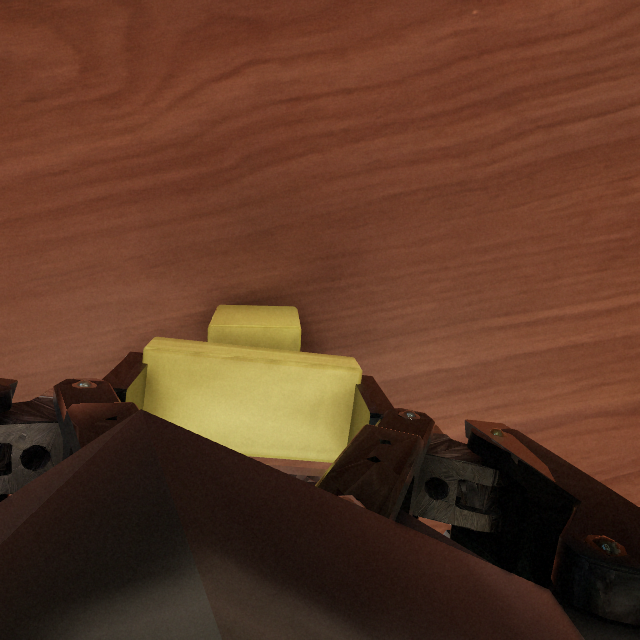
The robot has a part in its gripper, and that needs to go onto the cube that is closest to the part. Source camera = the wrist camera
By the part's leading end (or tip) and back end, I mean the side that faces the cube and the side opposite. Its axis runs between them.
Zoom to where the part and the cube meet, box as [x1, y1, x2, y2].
[50, 260, 370, 580]
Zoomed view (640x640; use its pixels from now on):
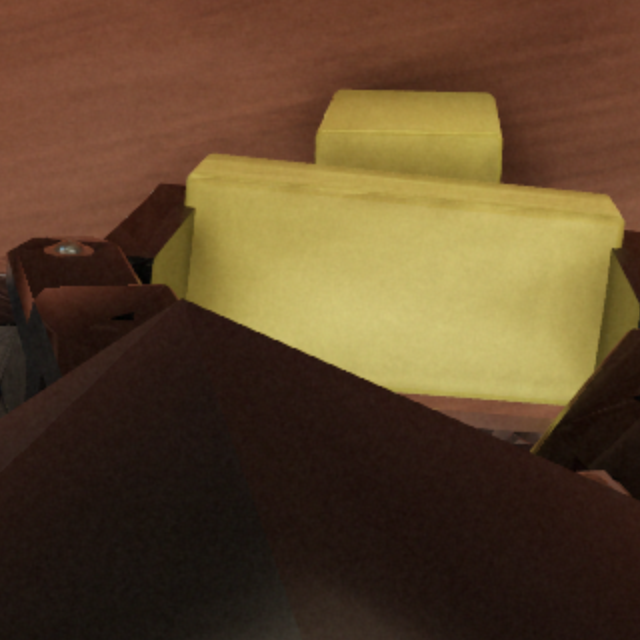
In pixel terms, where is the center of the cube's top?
[405, 220]
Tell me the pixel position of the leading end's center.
[402, 265]
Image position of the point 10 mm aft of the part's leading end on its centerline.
[401, 286]
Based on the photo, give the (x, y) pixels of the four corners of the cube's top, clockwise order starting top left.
[309, 127], [503, 131], [496, 308], [310, 307]
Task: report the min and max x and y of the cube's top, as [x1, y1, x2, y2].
[309, 127, 503, 308]
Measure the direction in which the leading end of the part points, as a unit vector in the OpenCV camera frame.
[-0.10, -0.17, 0.98]
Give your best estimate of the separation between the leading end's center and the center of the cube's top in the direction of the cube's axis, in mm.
6.6 mm
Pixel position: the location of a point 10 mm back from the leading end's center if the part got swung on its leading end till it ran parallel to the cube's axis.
[400, 290]
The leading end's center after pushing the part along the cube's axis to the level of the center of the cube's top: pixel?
[403, 250]
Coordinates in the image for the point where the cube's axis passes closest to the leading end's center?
[404, 234]
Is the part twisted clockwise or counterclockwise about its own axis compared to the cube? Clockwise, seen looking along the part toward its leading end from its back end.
Clockwise
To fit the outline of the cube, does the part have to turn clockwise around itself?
No
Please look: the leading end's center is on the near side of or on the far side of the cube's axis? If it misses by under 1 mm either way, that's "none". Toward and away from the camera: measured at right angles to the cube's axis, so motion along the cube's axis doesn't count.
Far side
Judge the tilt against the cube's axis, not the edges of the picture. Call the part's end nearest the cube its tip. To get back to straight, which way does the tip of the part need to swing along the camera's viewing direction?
Toward the camera
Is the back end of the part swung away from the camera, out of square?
No
